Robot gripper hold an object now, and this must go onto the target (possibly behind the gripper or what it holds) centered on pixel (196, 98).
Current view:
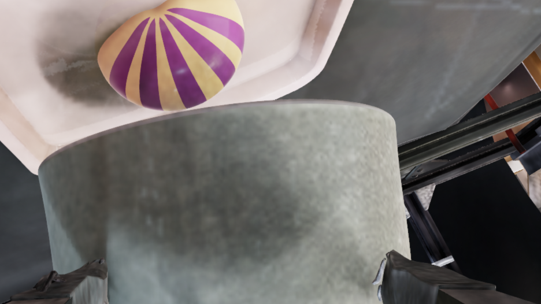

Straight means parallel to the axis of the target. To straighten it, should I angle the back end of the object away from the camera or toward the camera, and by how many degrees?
Toward the camera, 7 degrees
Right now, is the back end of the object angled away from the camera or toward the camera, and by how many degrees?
Away from the camera, 7 degrees
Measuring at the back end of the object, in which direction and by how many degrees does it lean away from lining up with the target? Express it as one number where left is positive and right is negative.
+15°
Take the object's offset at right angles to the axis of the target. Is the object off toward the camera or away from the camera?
away from the camera
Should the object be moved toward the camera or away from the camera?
toward the camera
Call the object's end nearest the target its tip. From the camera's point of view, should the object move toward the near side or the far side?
Toward the near side.
